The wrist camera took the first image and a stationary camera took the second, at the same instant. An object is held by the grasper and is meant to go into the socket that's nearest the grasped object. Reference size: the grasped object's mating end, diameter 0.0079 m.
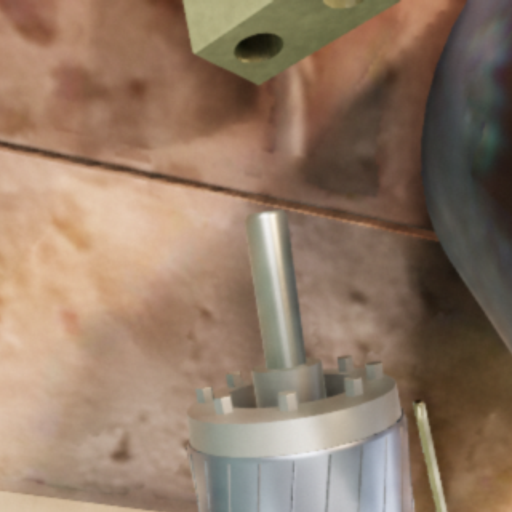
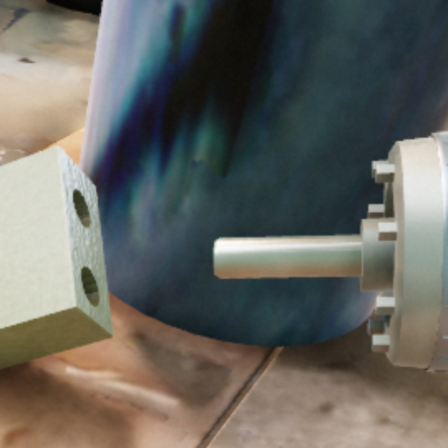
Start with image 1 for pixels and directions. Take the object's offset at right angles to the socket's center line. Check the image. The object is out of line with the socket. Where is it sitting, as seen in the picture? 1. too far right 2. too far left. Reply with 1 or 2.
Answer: 2
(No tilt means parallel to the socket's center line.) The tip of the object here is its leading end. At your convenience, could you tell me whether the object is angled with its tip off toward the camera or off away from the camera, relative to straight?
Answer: Toward
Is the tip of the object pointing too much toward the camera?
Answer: Yes
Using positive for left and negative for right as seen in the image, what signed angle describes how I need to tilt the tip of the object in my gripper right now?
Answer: 2.7°
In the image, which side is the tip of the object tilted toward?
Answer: Right
